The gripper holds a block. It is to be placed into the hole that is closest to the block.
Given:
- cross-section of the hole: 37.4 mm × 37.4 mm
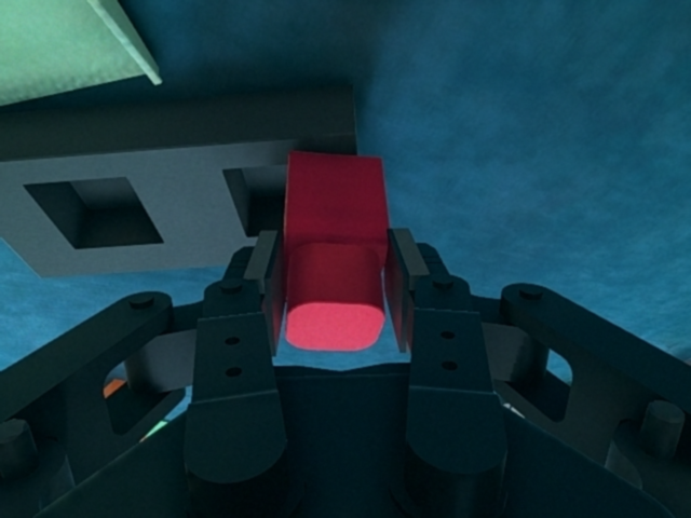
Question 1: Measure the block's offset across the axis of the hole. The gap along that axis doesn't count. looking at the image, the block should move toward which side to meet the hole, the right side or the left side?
the left side
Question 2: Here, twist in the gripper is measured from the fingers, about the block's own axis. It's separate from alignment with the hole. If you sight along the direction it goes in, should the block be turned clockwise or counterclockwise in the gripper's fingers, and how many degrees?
Counterclockwise, 8 degrees
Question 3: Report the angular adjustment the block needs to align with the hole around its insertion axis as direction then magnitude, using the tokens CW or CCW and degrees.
CCW 13
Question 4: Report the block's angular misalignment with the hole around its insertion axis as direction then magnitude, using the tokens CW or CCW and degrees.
CW 13
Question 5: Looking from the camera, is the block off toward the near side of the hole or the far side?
Near side
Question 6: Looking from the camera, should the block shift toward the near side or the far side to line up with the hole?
Far side
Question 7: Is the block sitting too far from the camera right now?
No
